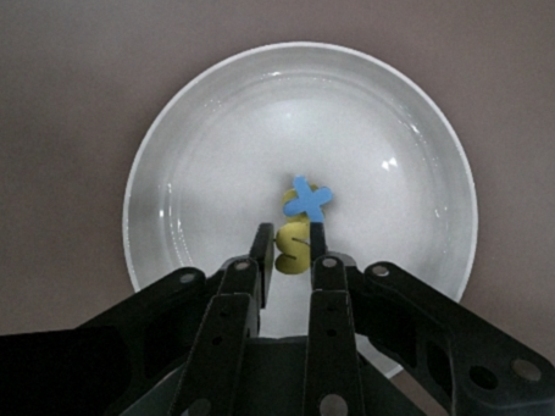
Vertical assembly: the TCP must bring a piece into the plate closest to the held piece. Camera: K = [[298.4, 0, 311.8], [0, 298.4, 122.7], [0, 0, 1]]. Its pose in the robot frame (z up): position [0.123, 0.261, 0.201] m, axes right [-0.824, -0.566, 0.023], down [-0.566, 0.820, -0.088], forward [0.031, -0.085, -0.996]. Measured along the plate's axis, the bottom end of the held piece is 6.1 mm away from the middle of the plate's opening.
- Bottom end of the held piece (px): (294, 246)
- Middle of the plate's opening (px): (303, 213)
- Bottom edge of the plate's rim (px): (302, 398)
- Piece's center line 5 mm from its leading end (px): (294, 247)
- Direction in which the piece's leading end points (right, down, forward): [-0.01, 0.28, 0.96]
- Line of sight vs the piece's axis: 7°
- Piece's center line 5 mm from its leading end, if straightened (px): (294, 249)
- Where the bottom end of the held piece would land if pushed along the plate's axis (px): (295, 242)
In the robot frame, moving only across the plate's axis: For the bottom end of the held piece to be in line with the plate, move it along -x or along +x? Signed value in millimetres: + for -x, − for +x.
-5.3
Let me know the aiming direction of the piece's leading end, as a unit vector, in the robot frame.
[-0.13, 0.15, -0.98]
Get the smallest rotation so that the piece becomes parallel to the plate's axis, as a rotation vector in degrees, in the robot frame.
[-9, -7, 0]
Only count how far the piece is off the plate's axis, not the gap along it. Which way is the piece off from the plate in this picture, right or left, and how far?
Left, 4.5 mm
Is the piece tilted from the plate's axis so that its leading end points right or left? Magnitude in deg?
1° right
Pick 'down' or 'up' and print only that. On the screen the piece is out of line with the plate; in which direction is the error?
down
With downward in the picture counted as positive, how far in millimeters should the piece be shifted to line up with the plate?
-15.9 mm
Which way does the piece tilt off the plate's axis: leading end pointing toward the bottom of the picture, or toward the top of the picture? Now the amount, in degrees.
11° down
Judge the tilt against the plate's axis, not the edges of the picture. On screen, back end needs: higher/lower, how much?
Lower, 11°
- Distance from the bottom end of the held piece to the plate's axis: 16.6 mm
